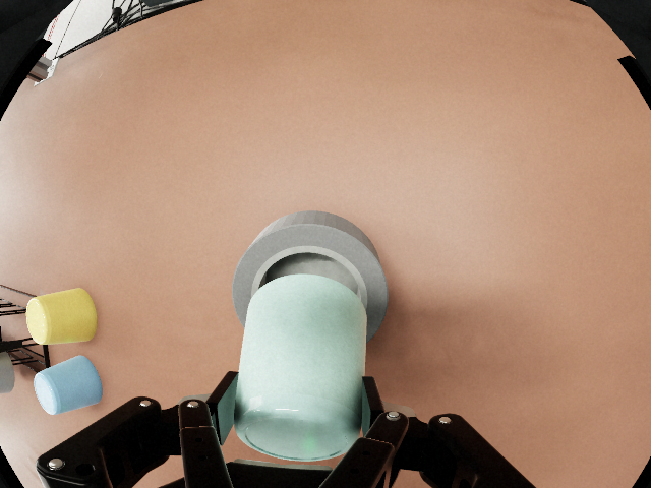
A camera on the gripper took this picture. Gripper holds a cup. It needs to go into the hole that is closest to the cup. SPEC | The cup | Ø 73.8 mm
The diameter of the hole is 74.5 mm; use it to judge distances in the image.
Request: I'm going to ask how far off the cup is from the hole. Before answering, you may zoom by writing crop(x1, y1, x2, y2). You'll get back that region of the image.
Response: crop(150, 90, 520, 460)
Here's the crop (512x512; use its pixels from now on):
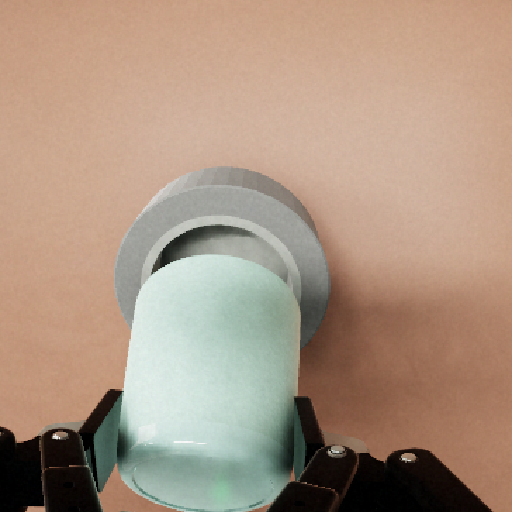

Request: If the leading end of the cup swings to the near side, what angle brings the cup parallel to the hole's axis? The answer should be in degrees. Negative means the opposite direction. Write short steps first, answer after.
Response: If it were straight, the cup would be seen about 32° from end-on
It's seen about 45° from end-on
Its rear end leans 45 - 32 = 13° to the far side, so its leading end points to the near side
Final answer: -13

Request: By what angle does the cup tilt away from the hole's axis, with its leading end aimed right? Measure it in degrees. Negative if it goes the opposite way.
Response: -3

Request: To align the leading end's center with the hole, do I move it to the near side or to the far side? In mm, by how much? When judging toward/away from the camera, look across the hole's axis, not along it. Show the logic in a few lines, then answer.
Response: Leading end at (217, 320), hole at (220, 292)
Gap along the axis ≈ 34.3 mm
Pushed straight in, it lands at (222, 286)
Its miss has a component of 6.9 px to the near side
Scale that way ≈ 1.71 px/mm
Offset = 6.9 / 1.71 = 4.0 mm
Final answer: Far side, 4.0 mm
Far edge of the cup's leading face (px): (208, 371)
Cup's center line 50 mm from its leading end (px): (208, 414)
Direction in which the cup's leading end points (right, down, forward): [0.02, -0.51, 0.86]
